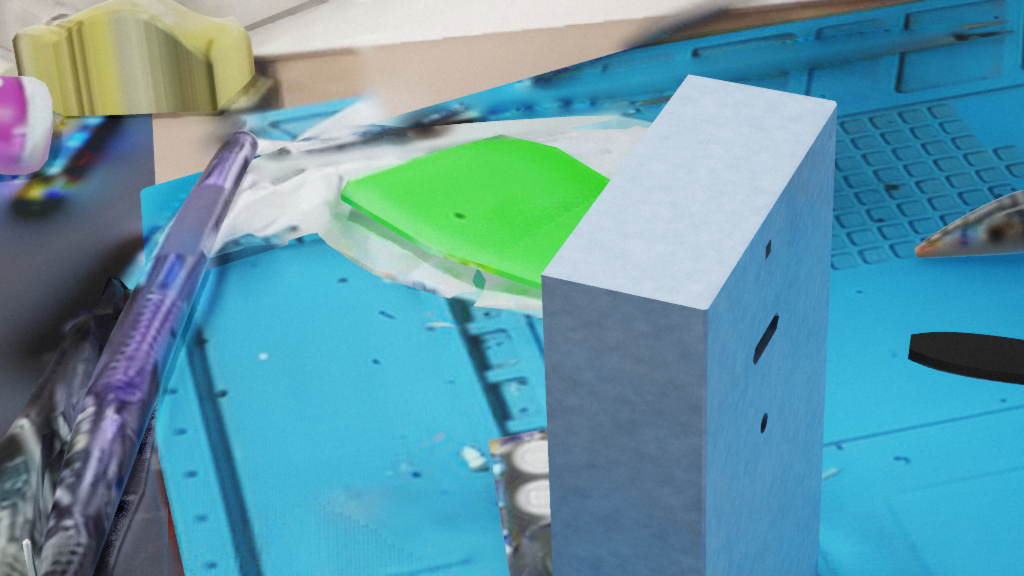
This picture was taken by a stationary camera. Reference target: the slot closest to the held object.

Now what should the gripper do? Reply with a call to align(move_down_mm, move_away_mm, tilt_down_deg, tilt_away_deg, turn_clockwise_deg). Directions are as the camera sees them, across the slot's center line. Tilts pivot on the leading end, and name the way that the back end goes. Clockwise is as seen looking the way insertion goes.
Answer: align(3.8, -1.2, 4, -12, 0)
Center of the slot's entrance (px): [766, 338]
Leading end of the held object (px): [909, 346]
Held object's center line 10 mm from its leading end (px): [969, 354]
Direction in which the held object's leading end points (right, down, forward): [-0.98, -0.13, 0.15]
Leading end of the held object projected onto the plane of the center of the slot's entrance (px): [772, 317]
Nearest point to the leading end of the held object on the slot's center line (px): [903, 368]
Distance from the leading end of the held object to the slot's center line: 3.9 mm
